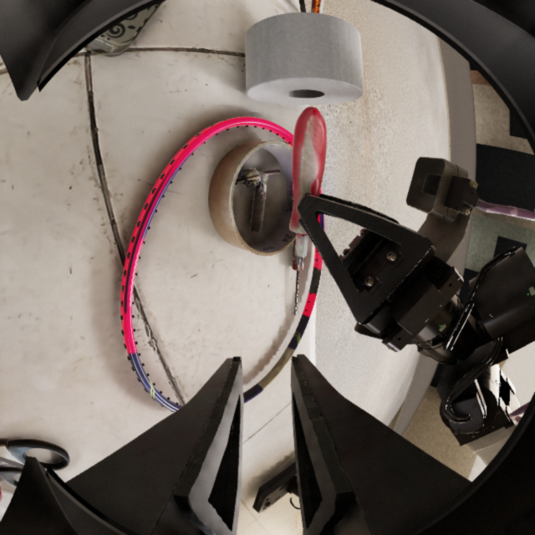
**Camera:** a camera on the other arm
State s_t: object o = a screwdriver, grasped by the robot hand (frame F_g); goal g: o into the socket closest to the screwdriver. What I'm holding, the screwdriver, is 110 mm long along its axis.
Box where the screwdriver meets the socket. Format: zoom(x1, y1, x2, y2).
zoom(230, 50, 430, 250)
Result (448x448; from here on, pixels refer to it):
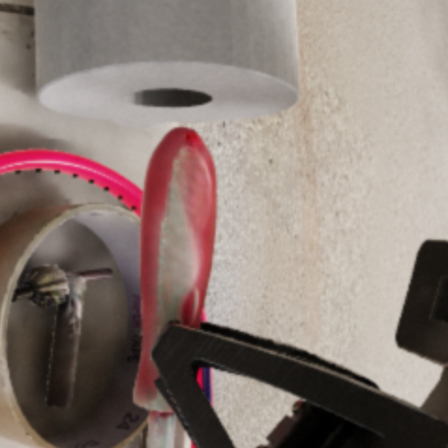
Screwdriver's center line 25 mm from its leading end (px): [178, 216]
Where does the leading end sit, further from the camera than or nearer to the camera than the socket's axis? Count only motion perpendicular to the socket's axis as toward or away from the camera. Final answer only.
Nearer
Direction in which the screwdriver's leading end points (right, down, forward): [0.05, -0.92, -0.39]
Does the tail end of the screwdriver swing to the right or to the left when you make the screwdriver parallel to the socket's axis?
Right
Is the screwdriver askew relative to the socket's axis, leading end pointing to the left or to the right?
Right
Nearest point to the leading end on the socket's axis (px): [169, 137]
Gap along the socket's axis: 12.3 mm
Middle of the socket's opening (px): [168, 98]
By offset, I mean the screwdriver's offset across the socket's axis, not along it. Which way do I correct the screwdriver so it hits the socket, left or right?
left
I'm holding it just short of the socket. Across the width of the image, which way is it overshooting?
To the right.
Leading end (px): [183, 128]
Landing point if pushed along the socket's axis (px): [182, 86]
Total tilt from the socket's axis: 4 degrees
